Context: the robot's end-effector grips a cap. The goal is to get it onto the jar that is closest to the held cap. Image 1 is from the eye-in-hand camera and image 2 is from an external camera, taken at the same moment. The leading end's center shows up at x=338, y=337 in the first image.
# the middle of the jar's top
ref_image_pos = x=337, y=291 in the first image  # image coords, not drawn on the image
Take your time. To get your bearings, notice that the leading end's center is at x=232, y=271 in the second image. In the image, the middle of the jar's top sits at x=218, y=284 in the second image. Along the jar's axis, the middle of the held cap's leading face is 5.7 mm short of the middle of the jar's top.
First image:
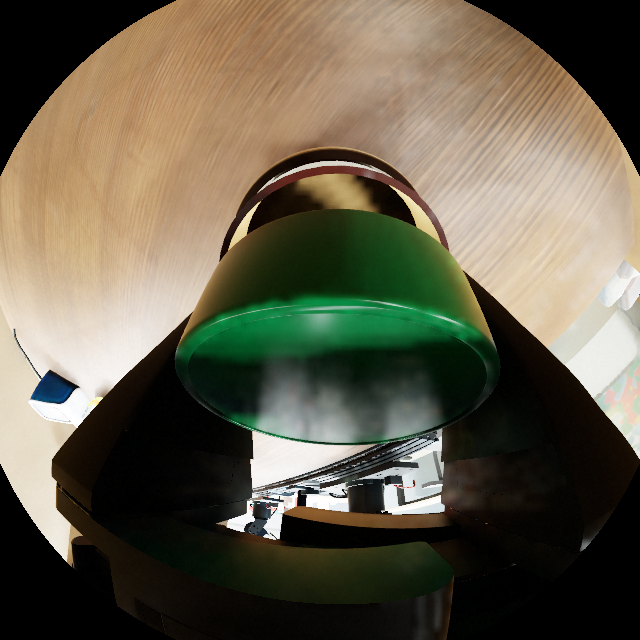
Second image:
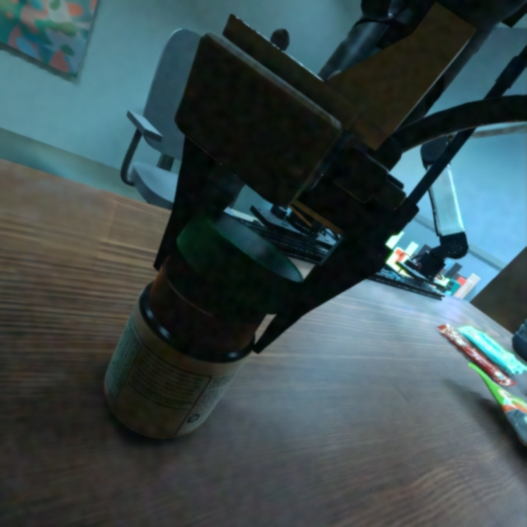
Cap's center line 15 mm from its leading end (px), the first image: x=336, y=391
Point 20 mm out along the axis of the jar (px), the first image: x=343, y=352
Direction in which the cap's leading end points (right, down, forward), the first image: [0.07, -0.75, 0.65]
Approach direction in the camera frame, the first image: [0.00, -0.65, 0.76]
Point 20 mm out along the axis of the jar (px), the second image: x=235, y=252
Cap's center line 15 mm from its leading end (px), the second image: x=248, y=250
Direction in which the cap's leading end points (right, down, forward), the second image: [-0.59, 0.78, 0.22]
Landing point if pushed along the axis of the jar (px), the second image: x=227, y=280
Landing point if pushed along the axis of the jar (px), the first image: x=337, y=322
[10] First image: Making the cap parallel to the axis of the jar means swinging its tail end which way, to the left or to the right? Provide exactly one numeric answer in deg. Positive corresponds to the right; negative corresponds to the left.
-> 5
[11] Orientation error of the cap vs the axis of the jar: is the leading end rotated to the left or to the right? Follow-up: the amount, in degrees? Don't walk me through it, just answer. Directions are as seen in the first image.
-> Right, 5°
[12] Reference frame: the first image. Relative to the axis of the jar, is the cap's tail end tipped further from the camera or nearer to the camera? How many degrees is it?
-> Further, 8°
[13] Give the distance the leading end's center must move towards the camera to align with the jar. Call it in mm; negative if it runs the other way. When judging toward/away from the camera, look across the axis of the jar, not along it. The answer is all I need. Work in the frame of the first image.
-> 10.1
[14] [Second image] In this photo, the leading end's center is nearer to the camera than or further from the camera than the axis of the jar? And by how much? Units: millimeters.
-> Further, 9.6 mm
